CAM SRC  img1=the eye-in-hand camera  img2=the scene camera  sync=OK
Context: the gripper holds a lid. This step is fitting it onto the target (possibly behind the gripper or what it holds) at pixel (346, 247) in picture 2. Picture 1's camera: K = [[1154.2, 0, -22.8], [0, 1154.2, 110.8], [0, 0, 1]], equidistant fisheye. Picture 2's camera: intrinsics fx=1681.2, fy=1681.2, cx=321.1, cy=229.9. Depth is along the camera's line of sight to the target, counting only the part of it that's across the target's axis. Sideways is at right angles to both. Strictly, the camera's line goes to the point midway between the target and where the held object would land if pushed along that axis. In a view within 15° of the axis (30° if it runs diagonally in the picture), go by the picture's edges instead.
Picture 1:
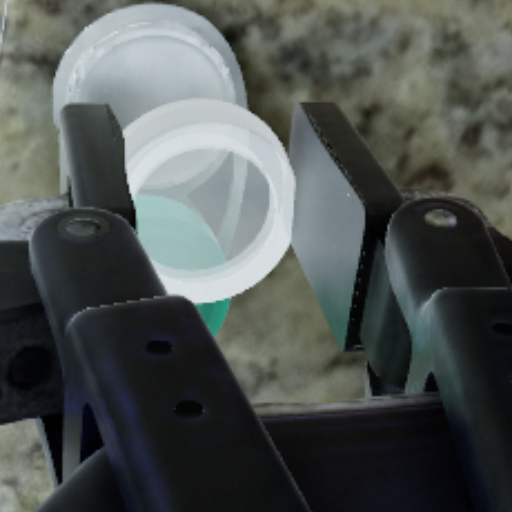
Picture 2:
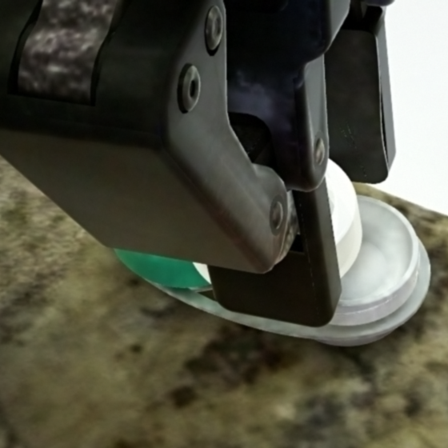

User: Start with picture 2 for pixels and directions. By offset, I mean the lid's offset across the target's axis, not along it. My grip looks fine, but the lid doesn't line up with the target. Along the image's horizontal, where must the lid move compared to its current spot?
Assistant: To the right of it.
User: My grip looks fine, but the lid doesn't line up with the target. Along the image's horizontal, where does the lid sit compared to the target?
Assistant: To the left of it.
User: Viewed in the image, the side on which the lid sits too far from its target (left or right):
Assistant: Left
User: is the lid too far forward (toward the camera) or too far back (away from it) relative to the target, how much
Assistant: too far forward, 1.8 mm
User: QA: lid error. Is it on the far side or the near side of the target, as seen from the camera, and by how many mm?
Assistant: Near side, 1.8 mm
